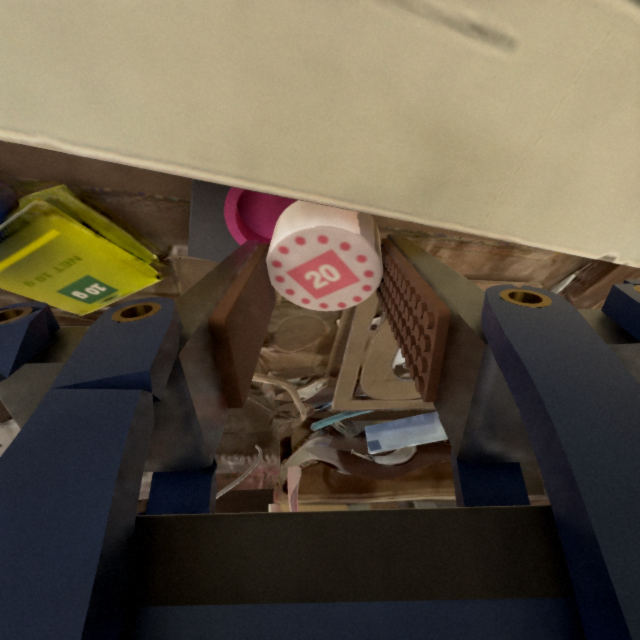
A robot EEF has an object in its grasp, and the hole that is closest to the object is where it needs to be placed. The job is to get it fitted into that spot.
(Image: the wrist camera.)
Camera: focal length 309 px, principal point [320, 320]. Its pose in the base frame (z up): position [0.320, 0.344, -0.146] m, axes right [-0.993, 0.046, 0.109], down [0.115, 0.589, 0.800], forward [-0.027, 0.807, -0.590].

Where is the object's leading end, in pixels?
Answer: [326, 243]
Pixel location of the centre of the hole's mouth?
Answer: [282, 218]
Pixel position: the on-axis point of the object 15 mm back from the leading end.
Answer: [323, 274]
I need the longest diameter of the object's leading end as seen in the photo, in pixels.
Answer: 106 px
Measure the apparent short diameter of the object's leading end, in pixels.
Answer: 86 px
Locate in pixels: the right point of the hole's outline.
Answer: [327, 213]
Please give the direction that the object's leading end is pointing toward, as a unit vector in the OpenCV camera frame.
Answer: [0.07, -0.79, 0.61]
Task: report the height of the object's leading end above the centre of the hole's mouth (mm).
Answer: 25.8 mm
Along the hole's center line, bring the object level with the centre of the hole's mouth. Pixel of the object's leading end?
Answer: [318, 198]
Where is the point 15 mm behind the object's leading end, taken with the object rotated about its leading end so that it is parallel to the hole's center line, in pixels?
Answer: [332, 275]
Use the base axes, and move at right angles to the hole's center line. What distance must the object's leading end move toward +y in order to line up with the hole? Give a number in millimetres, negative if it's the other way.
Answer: 7.1
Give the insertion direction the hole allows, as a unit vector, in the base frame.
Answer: [0.00, 0.00, -1.00]
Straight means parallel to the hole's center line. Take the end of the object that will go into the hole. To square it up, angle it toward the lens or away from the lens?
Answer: Toward the lens
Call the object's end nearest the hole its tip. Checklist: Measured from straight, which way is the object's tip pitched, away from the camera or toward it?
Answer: The tip is pitched 1.8° away from the camera.
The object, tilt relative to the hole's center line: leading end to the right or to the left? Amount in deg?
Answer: right, 10.1 degrees
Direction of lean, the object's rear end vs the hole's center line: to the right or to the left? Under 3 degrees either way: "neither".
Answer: left
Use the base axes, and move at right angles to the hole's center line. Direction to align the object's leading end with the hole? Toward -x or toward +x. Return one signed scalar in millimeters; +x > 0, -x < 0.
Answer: 14.7
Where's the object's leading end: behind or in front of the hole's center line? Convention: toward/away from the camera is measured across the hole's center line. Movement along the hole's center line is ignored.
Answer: in front
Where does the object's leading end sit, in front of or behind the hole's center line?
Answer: in front
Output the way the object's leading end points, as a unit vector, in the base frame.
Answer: [-0.18, 0.03, -0.98]
